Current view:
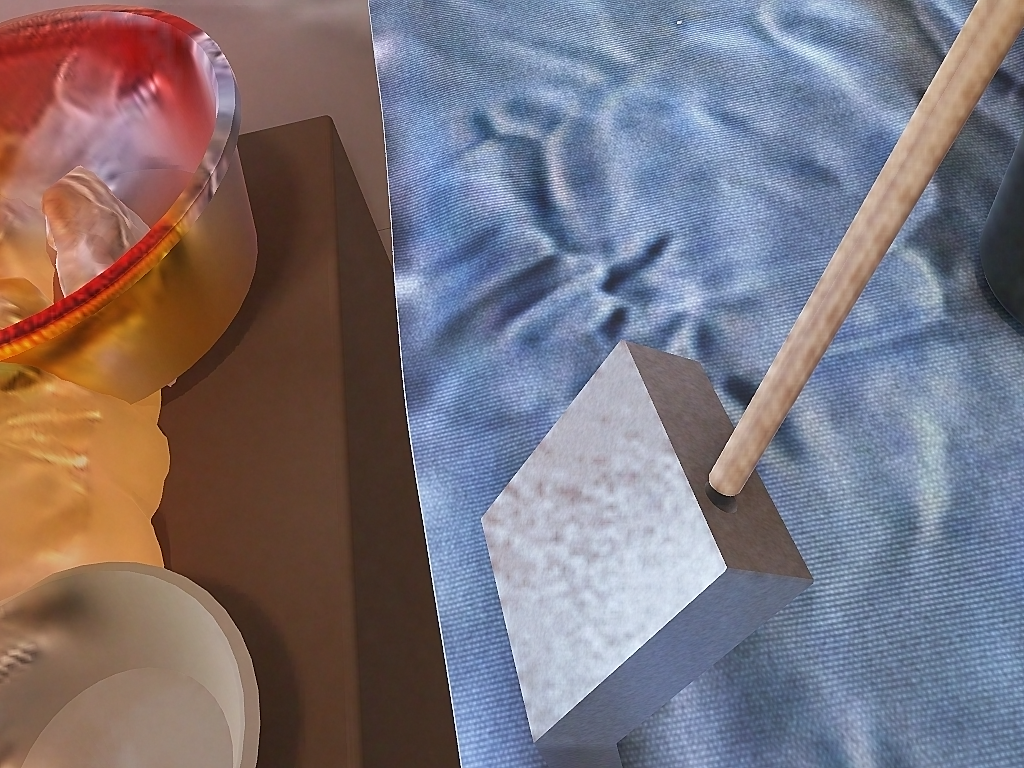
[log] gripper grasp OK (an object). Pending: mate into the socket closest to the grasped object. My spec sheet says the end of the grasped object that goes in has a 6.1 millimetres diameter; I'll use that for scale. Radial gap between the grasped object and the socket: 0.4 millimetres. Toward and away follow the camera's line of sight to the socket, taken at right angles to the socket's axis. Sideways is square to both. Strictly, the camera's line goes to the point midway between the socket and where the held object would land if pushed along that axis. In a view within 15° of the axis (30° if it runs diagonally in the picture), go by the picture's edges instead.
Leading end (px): [721, 489]
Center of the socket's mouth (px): [721, 496]
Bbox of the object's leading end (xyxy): [705, 478, 736, 500]
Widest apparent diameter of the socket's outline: 42 px
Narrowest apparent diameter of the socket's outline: 21 px
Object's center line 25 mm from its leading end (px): [795, 363]
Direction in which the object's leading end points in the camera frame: [-0.35, 0.83, 0.43]
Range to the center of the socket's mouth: 15.5 cm
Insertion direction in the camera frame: [-0.48, 0.68, 0.56]
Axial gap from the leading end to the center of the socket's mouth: 3 mm
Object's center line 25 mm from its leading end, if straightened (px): [822, 388]
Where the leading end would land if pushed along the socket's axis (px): [709, 500]
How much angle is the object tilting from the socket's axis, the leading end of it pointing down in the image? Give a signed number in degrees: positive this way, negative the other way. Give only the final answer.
+13
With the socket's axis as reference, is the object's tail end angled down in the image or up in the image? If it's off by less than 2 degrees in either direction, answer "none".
Up
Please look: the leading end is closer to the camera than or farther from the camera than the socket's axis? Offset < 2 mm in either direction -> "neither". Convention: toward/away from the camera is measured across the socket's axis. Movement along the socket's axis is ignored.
Closer
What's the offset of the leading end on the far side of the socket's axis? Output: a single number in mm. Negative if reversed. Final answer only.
-4
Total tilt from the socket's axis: 14 degrees
